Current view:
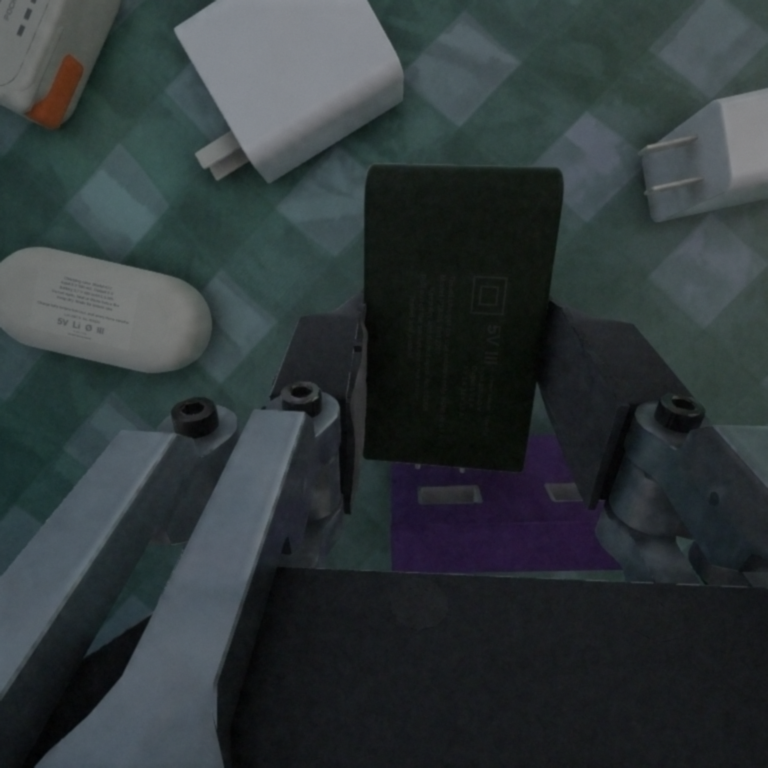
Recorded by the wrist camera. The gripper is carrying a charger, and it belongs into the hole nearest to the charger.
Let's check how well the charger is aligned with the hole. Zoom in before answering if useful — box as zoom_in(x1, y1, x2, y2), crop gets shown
zoom_in(310, 300, 590, 580)
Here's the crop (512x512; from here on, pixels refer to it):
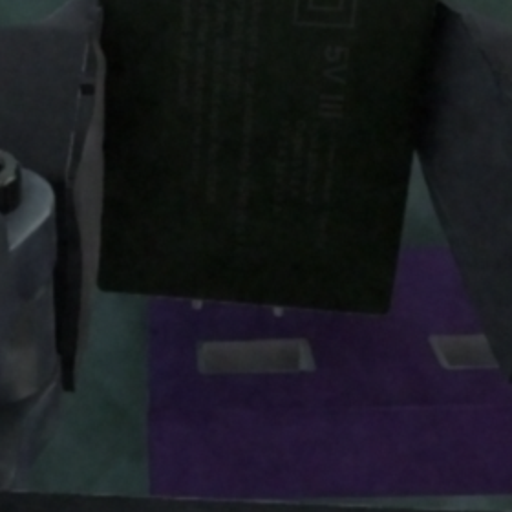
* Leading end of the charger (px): [237, 303]
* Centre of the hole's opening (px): [254, 355]
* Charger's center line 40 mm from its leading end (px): [255, 60]
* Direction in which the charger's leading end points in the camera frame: [-0.02, 0.93, 0.38]
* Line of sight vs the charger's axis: 59°
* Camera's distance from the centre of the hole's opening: 15.1 cm
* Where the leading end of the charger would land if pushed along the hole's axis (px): [237, 345]
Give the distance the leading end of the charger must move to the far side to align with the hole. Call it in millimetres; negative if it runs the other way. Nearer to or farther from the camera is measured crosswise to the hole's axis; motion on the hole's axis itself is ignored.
-2.6
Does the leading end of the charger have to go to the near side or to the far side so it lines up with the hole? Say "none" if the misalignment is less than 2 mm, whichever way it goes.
Near side
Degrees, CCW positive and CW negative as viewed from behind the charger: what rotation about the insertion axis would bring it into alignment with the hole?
7°
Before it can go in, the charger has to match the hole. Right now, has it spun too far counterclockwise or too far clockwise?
clockwise
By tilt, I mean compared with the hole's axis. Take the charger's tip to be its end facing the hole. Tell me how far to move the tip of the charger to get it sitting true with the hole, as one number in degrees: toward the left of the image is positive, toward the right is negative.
-3°
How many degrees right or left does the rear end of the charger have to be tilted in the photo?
3° left.
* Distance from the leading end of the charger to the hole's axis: 3.8 mm
